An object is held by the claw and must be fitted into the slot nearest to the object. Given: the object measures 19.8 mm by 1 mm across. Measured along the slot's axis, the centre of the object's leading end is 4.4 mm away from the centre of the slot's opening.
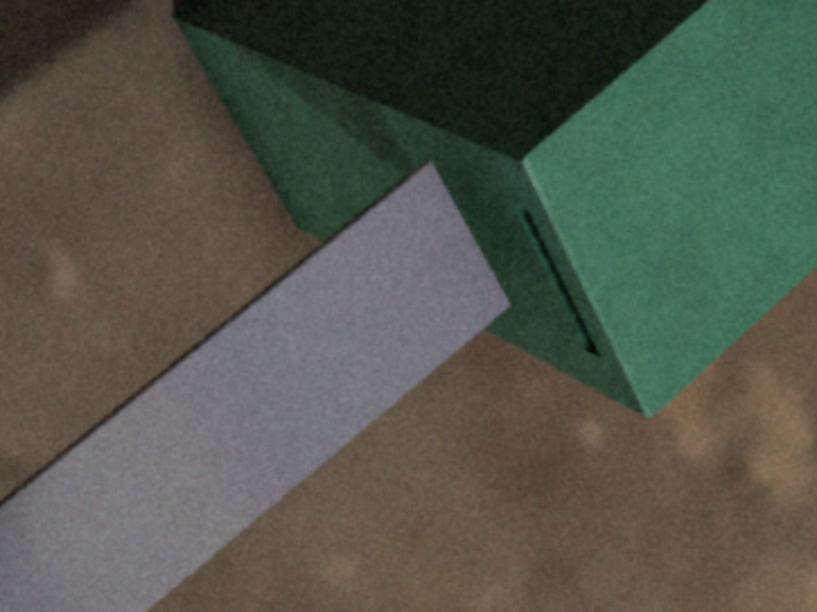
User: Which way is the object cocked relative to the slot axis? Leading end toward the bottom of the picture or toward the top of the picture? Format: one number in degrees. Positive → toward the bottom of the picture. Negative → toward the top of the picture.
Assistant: 1
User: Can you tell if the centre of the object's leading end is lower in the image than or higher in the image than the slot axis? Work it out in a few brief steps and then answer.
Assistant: Leading end at [469, 233], slot at [557, 283]
Gap along the axis ≈ 4.4 mm
Pushed straight in, it lands at [500, 207]
Its miss has a component of 94.9 px toward the top of the picture
Scale that way ≈ 9.46 px/mm
Offset = 94.9 / 9.46 = 10.0 mm
Answer: higher
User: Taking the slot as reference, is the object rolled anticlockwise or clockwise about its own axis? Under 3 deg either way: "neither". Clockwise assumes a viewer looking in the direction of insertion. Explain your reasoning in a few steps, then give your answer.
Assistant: Across its leading end, its midline runs from [429, 160] to [507, 303]
Matched to the slot, that would run from [434, 162] to [503, 301]
So it's rolled about 5° anticlockwise
Answer: anticlockwise
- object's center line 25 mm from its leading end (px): [289, 381]
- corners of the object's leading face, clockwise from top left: [426, 159], [432, 161], [510, 304], [505, 302]
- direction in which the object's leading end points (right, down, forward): [0.75, -0.61, 0.25]
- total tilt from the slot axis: 1 deg
